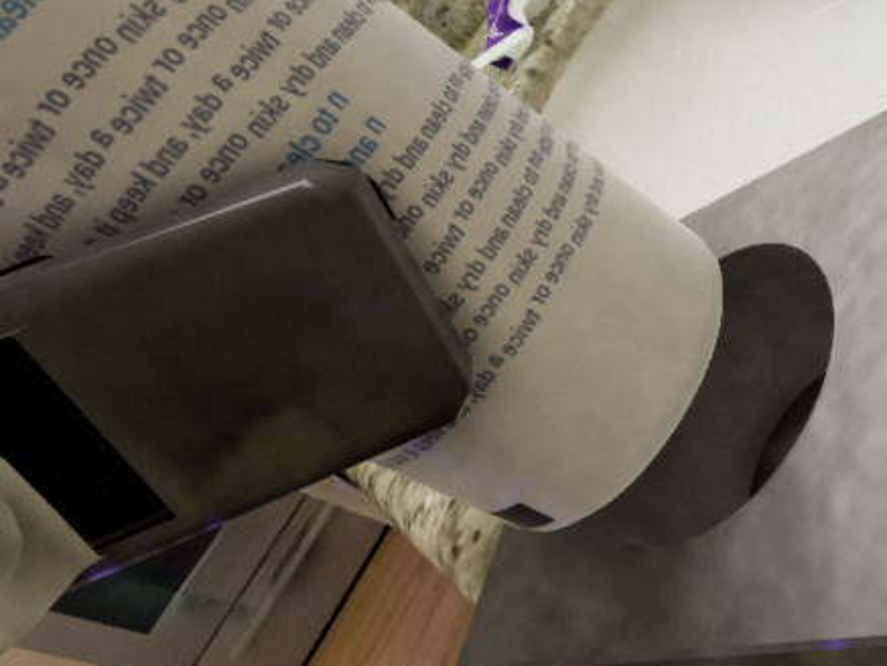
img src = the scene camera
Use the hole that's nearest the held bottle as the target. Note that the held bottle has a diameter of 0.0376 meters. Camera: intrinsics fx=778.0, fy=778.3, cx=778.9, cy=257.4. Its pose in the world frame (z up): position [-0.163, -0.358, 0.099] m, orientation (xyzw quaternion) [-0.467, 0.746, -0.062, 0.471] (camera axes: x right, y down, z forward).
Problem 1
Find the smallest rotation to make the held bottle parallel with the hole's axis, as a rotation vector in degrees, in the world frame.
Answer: [3, -4, 0]
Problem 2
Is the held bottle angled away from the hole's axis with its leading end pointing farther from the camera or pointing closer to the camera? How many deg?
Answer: 5° closer
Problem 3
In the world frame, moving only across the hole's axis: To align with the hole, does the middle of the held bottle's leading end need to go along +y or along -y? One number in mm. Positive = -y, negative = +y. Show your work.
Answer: Move down in the image ≈ -4.9 mm, along [-0.63, 0.78, 0.00]
Move farther from the camera ≈ -5.0 mm, along [0.78, 0.63, 0.00]
y: -4.9 × 0.78 + -5.0 × 0.63 = -7.0 mm
Answer: +7.0
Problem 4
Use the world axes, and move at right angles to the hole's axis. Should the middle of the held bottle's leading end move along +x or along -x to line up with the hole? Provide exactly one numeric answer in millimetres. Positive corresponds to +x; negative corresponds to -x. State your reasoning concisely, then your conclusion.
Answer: Move down in the image ≈ -4.9 mm, along [-0.63, 0.78, 0.00]
Move farther from the camera ≈ -5.0 mm, along [0.78, 0.63, 0.00]
x: -4.9 × -0.63 + -5.0 × 0.78 = -0.8 mm
Answer: -0.8
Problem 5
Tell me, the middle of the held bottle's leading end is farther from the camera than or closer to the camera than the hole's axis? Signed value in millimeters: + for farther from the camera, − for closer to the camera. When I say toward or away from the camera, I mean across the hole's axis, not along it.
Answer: +5.0
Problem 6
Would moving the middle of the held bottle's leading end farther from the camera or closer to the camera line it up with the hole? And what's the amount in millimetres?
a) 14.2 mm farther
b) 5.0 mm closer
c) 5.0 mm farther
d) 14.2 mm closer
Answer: b
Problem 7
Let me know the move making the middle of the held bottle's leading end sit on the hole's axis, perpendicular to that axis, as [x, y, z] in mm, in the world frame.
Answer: [-0.9, -7.0, 0.0]
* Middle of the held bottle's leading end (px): (626, 383)
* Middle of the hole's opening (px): (703, 380)
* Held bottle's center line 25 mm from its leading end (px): (433, 266)
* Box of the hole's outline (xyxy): [593, 243, 833, 546]
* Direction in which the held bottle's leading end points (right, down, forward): [0.69, 0.55, 0.47]
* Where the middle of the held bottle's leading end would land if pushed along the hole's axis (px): (661, 404)
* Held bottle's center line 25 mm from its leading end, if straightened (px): (436, 271)
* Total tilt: 5°
